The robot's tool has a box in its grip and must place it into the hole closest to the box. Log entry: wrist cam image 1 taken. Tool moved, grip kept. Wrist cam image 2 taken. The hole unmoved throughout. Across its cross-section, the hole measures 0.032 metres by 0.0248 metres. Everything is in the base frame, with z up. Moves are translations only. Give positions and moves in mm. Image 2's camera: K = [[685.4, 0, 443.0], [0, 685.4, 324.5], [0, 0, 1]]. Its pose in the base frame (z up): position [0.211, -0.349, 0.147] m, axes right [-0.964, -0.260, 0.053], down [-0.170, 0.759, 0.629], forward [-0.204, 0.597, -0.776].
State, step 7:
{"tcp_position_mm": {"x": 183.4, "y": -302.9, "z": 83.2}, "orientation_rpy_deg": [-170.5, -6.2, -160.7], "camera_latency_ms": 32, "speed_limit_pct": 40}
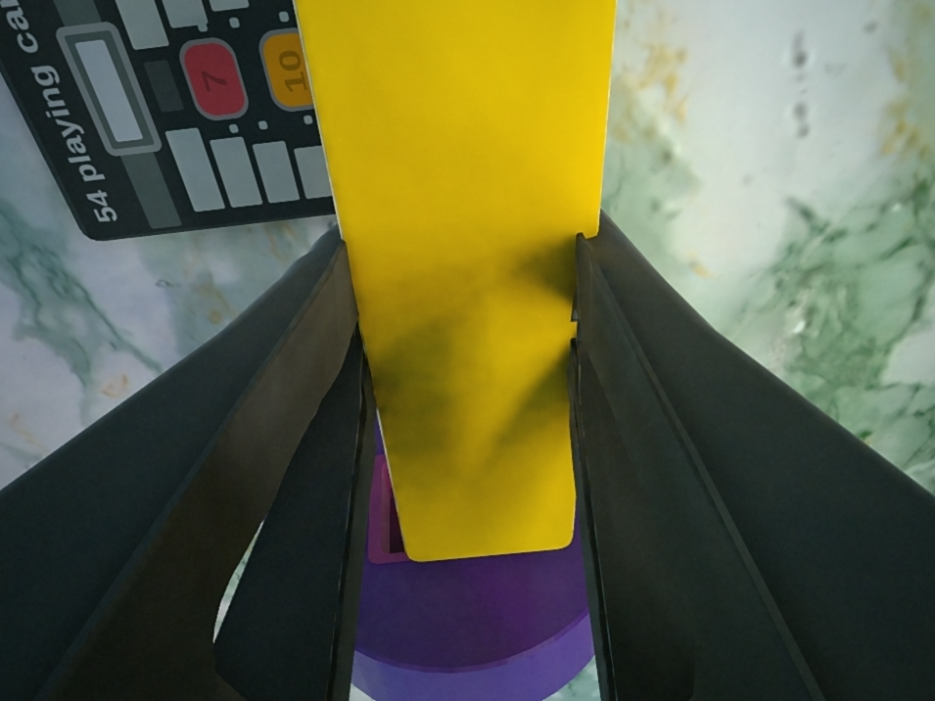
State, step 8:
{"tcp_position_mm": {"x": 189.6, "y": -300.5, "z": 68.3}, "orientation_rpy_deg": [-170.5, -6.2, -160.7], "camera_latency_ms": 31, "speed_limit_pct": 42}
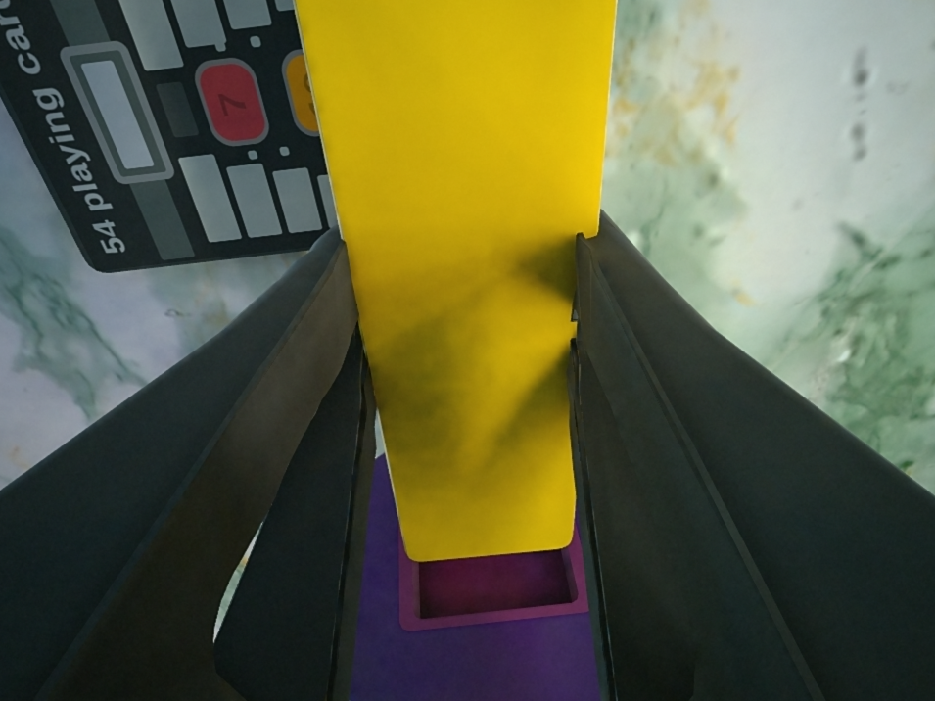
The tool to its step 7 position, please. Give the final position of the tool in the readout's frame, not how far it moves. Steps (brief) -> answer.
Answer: Now at {"x": 189.6, "y": -300.5, "z": 68.3}
Move by {"x": -6.2, "y": -2.4, "z": 14.9}
x: 189.6 - 6.2 = 183.4
y: -300.5 - 2.4 = -302.9
z: 68.3 + 14.9 = 83.2
Answer: {"x": 183.4, "y": -302.9, "z": 83.2}

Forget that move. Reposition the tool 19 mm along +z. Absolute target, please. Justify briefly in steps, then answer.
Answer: Now at {"x": 189.6, "y": -300.5, "z": 68.3}
Move by {"x": 0.0, "y": 0.0, "z": 19.0}
x: 189.6 + 0.0 = 189.6
y: -300.5 + 0.0 = -300.5
z: 68.3 + 19.0 = 87.3
Answer: {"x": 189.6, "y": -300.5, "z": 87.3}

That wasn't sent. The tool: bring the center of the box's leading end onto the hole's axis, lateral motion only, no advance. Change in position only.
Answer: {"x": -0.1, "y": 0.0, "z": -1.6}
